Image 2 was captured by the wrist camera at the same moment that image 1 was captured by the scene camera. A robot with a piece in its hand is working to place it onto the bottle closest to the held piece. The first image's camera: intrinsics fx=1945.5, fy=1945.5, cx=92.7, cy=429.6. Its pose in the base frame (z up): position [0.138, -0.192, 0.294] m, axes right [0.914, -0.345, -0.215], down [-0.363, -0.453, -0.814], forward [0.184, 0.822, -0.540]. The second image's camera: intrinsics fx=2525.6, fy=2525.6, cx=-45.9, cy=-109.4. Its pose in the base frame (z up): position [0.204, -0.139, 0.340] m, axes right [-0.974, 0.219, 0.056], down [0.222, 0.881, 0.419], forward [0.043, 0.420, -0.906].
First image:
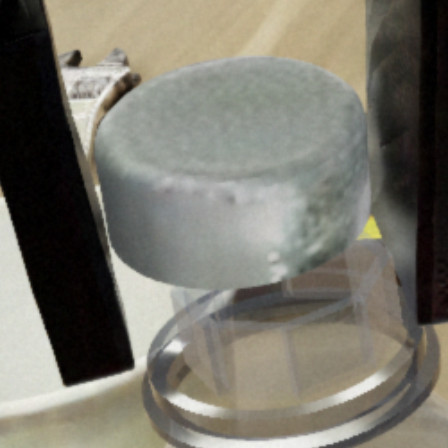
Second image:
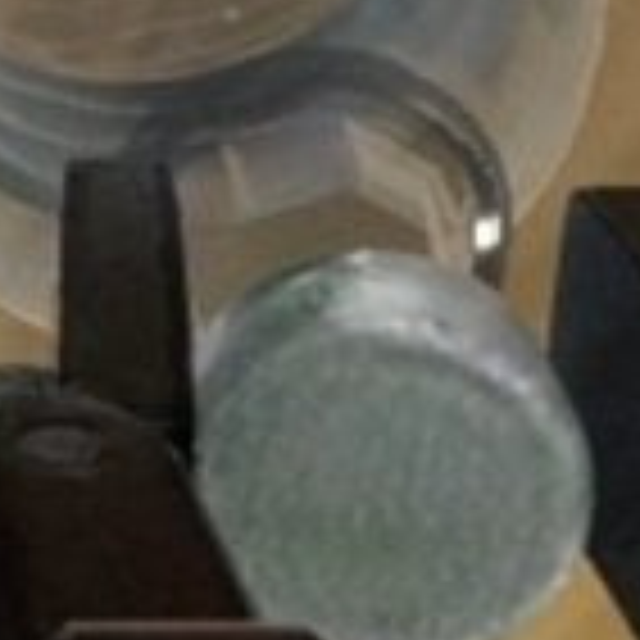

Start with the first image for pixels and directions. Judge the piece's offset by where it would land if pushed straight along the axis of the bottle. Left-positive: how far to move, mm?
-3 mm

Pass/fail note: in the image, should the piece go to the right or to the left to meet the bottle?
To the right

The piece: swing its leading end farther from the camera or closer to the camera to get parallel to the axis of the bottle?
Closer

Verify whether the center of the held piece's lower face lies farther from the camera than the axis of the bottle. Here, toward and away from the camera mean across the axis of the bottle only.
Yes

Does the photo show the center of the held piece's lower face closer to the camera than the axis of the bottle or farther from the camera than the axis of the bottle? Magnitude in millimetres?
6 mm farther

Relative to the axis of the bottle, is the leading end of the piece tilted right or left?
Left
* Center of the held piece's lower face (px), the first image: (238, 214)
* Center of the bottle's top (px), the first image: (279, 273)
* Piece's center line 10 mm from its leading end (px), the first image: (225, 124)
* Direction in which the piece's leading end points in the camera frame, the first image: [0.17, 0.78, 0.60]
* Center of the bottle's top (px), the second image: (326, 313)
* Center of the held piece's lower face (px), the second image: (363, 426)
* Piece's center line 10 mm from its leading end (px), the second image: (391, 515)
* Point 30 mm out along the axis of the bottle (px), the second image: (429, 622)
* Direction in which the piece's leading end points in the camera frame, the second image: [-0.02, -0.36, 0.93]
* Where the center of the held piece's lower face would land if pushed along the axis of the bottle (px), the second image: (351, 390)
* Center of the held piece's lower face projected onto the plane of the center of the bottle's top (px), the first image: (245, 249)
